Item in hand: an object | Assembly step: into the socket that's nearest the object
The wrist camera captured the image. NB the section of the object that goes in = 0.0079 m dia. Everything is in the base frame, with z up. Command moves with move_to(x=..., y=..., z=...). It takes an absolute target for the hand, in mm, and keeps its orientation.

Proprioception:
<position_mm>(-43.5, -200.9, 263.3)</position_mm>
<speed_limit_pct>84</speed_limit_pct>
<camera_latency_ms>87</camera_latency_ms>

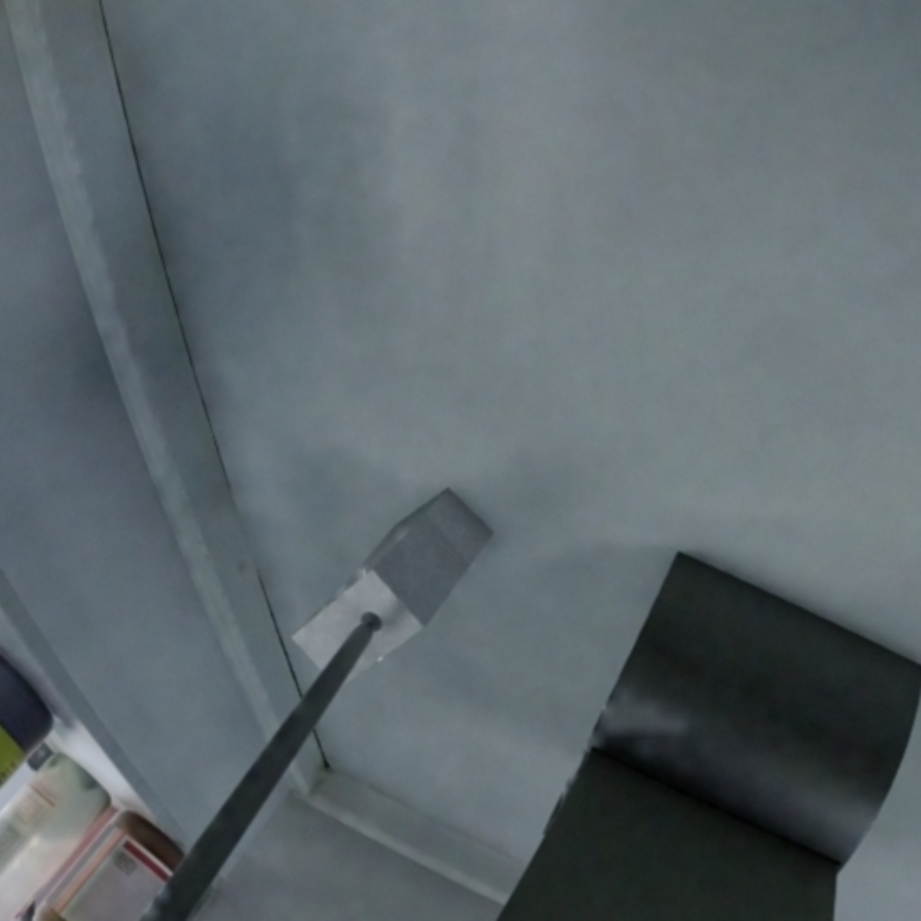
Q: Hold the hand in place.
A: move_to(x=-43.5, y=-200.9, z=263.3)
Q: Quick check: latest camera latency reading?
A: 87 ms
